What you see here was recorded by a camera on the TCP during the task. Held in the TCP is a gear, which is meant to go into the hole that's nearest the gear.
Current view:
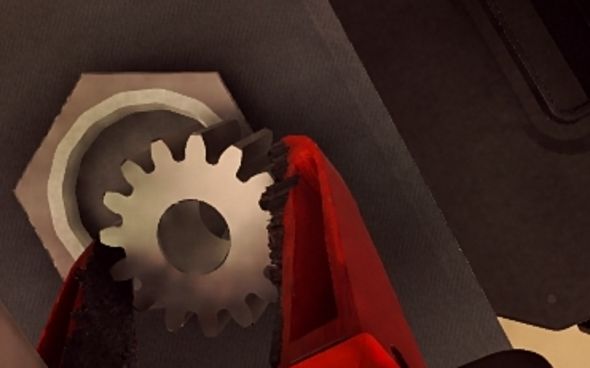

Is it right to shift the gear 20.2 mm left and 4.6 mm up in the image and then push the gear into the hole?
Not yet. Tilt the gear's rear end 16 degrees right and 12 degrees up in the image, pivoting on its leading end. Then make that move, and guide it straight in.
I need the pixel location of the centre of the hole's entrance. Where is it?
(149, 189)
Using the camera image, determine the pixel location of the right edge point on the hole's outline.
(236, 189)
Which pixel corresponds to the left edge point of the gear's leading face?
(145, 202)
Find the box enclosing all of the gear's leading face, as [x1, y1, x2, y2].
[147, 118, 319, 295]
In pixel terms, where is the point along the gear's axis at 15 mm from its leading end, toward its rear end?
(209, 224)
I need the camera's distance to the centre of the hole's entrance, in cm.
18.5 cm
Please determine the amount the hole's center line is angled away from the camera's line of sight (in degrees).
7
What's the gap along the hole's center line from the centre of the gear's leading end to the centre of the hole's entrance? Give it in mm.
Can't tell exactly from nearly end-on: probably 4 to 23 mm. A side view would help.
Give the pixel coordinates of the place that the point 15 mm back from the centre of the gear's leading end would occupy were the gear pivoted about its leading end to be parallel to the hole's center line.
(229, 209)
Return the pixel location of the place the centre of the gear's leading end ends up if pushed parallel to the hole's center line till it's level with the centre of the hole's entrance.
(230, 207)
